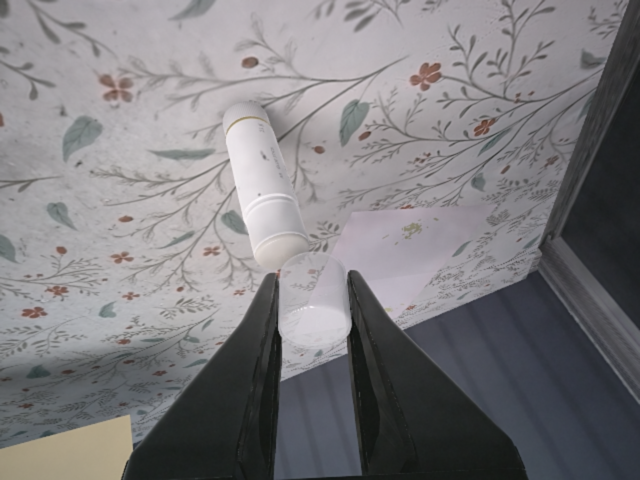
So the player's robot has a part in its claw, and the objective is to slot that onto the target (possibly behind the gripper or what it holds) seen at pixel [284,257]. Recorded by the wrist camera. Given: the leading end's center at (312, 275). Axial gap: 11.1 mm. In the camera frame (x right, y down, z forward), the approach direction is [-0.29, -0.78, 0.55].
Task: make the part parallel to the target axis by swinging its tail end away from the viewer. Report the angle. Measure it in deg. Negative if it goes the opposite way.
16
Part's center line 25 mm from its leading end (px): (315, 329)
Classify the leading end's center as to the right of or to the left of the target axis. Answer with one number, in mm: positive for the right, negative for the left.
9
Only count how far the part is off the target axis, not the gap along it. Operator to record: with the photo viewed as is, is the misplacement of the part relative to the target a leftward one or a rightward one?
Rightward
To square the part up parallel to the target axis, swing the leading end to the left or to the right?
Left
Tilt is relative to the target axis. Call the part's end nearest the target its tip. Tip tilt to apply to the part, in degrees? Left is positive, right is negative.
+12°
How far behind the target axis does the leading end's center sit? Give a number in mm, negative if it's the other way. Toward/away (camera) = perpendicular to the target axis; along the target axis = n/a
1
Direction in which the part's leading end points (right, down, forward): [-0.04, -0.65, 0.76]
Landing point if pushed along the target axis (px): (305, 252)
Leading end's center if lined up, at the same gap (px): (291, 280)
